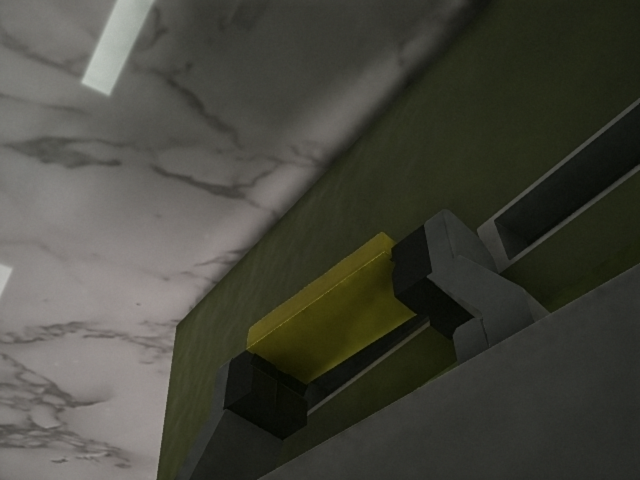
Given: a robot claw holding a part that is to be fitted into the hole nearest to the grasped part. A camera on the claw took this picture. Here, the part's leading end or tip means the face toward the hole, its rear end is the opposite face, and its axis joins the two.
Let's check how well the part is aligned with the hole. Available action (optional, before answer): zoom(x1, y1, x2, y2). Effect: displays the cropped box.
zoom(230, 100, 610, 480)
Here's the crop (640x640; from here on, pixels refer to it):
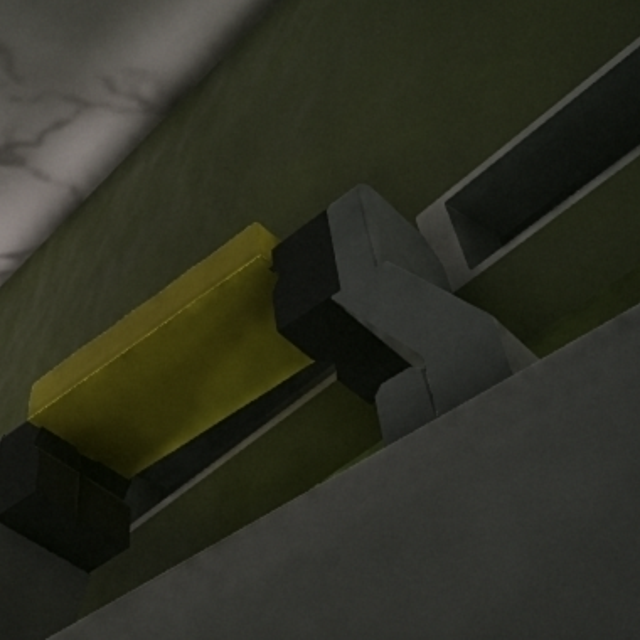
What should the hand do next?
Tilt the part's rear end 8 deg toward the bottom of the picture, pivoting on its leading end. Shift the part 5.0 mm toward the bottom of the picture and 10.2 mm to the far side. Then slide it straight in.
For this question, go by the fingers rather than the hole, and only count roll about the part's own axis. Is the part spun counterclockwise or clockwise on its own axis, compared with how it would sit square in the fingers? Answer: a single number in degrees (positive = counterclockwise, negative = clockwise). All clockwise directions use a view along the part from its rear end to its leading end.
0
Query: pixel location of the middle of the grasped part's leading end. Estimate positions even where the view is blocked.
(232, 394)
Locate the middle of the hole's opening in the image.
(213, 423)
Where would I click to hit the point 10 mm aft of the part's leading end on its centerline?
(184, 359)
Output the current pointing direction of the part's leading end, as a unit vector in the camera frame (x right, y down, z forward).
[0.70, 0.54, 0.46]
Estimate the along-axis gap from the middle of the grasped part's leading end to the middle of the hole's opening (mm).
6.1
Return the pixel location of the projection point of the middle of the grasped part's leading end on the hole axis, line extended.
(182, 409)
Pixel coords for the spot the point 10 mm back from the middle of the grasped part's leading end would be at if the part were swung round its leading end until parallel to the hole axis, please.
(178, 368)
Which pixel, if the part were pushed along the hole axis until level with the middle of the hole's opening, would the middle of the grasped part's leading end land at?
(264, 409)
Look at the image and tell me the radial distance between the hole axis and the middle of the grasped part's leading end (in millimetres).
11.4
